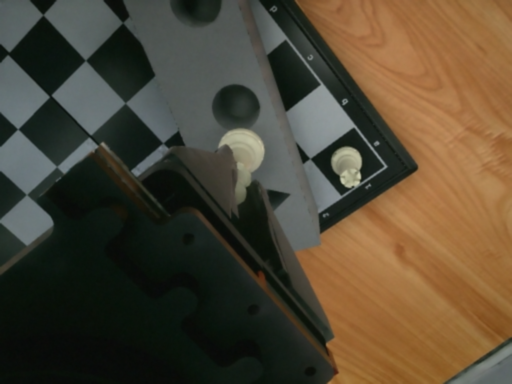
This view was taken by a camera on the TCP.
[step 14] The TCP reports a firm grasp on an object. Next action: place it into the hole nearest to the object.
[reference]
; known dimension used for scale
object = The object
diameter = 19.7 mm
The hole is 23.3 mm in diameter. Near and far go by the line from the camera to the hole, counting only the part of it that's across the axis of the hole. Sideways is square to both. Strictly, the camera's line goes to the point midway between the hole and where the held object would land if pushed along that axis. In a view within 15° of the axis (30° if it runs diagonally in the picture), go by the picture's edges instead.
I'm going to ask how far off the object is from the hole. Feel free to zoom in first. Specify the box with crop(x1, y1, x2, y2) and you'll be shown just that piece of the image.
crop(170, 50, 320, 200)
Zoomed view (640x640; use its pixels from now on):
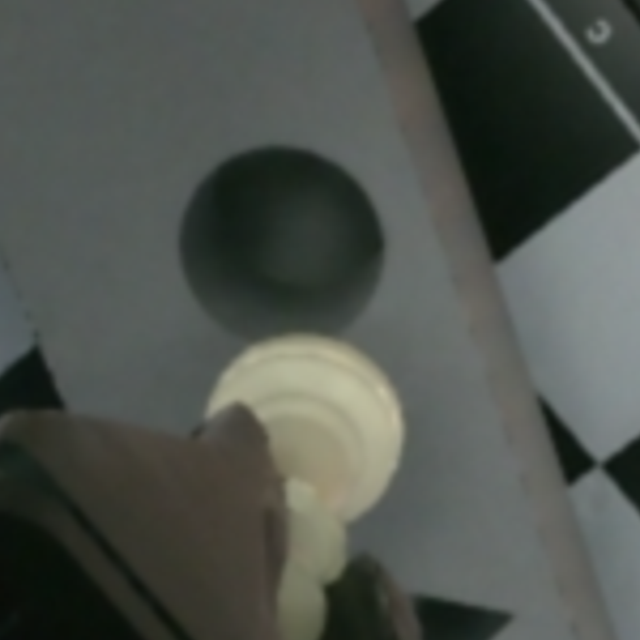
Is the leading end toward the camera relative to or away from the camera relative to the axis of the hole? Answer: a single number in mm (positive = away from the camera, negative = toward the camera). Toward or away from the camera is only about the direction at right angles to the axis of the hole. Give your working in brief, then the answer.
Leading end at (306, 423), hole at (281, 249)
Gap along the axis ≈ 30.4 mm
Pushed straight in, it lands at (334, 333)
Its miss has a component of 58.6 px away from the camera
Scale that way ≈ 8.44 px/mm
Offset = 58.6 / 8.44 = 6.9 mm
Answer: 6.9
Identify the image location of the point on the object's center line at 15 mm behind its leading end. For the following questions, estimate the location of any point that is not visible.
(287, 489)
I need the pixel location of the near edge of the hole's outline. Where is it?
(317, 153)
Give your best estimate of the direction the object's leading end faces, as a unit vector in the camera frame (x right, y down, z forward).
[0.10, -0.50, 0.86]
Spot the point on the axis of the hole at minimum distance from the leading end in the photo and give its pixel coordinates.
(245, 328)
